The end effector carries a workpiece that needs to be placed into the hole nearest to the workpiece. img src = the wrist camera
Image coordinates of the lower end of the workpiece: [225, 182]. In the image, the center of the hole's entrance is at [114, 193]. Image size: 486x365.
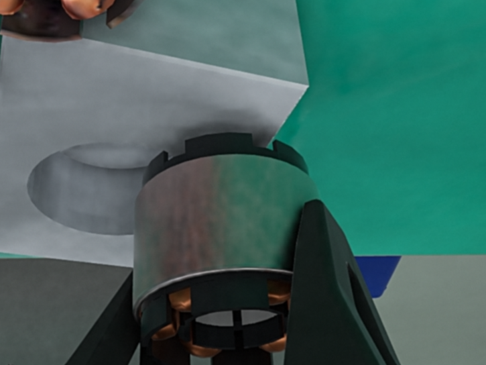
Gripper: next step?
Shift the workpiece 28.7 mm to the left and 18.8 mm away from the viewer. Then slide it straight in.

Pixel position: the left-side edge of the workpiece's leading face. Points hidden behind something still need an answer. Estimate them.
[141, 183]

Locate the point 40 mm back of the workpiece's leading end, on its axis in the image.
[236, 339]

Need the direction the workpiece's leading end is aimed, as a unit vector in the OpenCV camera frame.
[-0.05, -0.85, 0.53]

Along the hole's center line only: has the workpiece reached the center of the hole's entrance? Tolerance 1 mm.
No

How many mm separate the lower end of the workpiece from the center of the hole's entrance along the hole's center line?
9.3 mm

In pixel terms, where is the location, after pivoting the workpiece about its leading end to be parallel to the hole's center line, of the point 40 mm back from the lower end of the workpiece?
[235, 338]

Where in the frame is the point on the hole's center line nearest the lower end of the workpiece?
[113, 222]

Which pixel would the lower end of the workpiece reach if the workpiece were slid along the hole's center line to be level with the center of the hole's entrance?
[223, 152]
